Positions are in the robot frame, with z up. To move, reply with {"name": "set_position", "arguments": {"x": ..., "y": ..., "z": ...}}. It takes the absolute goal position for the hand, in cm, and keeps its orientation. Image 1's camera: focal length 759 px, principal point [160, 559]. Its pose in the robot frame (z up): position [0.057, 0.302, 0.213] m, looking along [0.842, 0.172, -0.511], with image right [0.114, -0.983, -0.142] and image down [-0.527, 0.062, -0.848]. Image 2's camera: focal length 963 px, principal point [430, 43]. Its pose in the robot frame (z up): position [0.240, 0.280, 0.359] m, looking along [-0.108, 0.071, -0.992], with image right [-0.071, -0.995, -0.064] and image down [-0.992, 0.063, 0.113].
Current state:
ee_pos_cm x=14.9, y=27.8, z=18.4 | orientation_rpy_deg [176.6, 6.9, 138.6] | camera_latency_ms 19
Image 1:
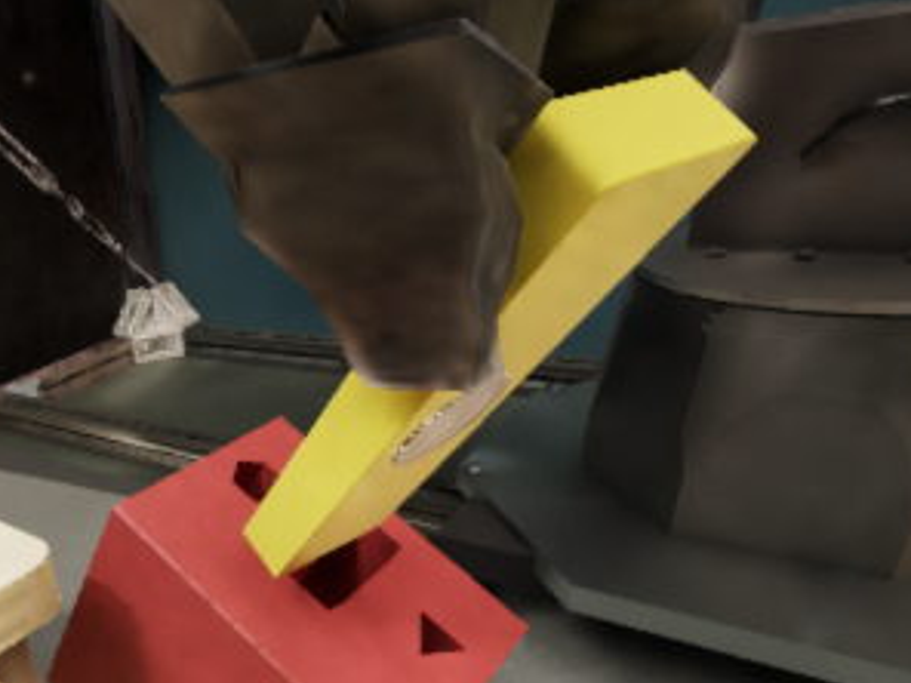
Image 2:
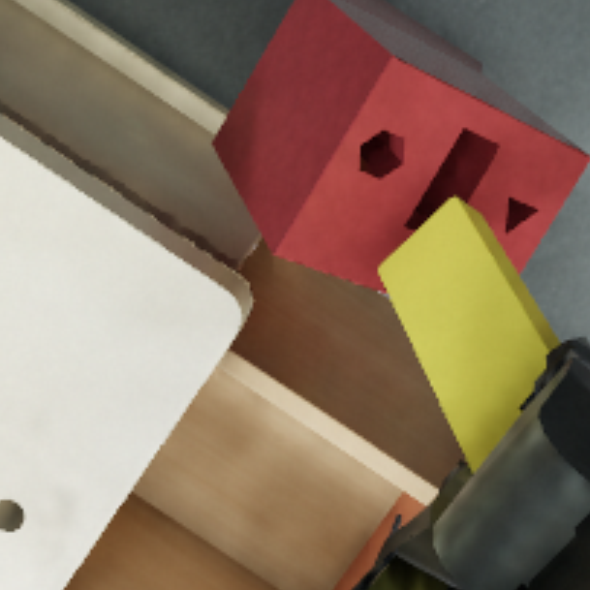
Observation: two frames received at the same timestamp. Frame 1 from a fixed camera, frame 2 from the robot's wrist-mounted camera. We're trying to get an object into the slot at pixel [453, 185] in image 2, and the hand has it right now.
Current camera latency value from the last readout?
19 ms
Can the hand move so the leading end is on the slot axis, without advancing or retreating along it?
{"name": "set_position", "arguments": {"x": 15.6, "y": 26.8, "z": 18.0}}
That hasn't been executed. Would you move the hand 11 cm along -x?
{"name": "set_position", "arguments": {"x": 3.9, "y": 27.8, "z": 18.4}}
